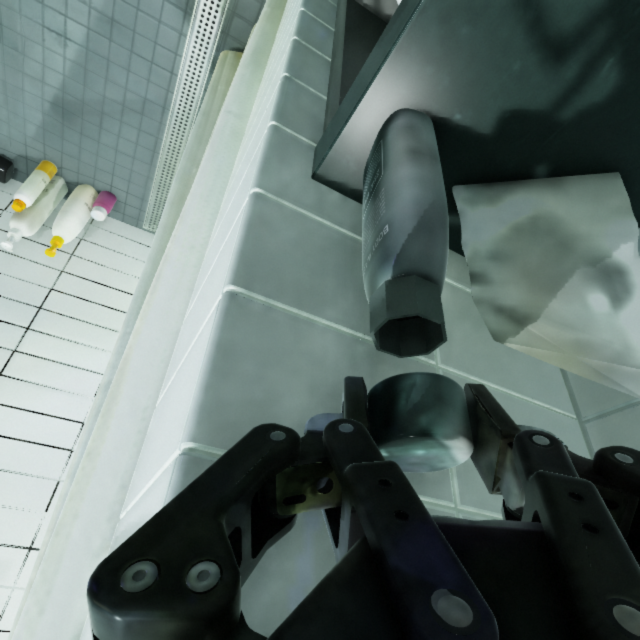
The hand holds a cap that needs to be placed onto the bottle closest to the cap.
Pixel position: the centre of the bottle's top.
[409, 337]
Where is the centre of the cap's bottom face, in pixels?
[414, 394]
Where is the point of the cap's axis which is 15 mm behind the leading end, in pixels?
[417, 433]
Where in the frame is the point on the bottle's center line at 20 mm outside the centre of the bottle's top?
[413, 380]
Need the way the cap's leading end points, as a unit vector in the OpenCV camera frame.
[0.05, -0.79, 0.61]
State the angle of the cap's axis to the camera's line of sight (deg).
62
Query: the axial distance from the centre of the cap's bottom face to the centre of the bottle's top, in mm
24.5
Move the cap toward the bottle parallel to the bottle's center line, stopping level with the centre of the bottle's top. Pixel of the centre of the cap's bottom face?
[409, 340]
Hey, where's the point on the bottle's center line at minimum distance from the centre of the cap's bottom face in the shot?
[414, 391]
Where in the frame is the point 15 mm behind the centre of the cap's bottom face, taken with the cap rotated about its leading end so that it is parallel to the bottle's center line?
[417, 433]
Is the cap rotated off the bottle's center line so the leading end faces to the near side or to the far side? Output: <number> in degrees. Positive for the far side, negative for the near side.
0
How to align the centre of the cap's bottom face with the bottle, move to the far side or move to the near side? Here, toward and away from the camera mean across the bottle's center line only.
near side
